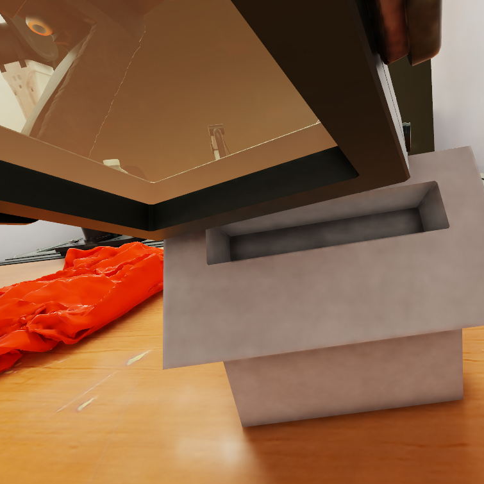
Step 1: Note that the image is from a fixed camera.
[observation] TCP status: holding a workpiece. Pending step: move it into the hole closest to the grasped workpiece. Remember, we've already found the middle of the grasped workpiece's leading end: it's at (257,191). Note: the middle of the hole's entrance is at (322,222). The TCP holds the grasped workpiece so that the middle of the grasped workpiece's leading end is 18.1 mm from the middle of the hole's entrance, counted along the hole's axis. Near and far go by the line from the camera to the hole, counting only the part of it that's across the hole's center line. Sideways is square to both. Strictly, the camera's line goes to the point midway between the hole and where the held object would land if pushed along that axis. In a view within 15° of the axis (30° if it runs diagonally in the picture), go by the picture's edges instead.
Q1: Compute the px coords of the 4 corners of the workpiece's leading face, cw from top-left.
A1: (159,197), (401,117), (411,181), (158,241)

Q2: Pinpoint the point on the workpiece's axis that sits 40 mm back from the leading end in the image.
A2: (50,79)

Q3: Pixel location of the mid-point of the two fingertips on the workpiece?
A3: (126,157)

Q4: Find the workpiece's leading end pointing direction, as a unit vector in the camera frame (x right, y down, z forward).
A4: [0.42, 0.15, 0.89]

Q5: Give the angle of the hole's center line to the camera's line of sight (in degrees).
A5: 20°

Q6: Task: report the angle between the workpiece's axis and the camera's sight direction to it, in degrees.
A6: 41°

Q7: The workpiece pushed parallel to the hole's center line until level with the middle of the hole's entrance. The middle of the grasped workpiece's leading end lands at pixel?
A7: (273,217)

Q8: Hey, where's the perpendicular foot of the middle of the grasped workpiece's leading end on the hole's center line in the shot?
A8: (318,196)

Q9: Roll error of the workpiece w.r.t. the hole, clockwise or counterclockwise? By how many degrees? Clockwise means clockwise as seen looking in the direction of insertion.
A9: clockwise, 4°

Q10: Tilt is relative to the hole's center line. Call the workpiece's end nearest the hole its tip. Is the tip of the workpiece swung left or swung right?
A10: It's swung right.

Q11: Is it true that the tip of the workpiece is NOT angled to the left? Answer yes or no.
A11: yes

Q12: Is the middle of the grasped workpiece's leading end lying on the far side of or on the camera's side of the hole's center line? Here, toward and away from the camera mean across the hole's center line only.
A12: far side

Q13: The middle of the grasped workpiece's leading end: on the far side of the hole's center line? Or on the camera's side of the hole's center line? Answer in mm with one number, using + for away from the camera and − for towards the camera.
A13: 7.1
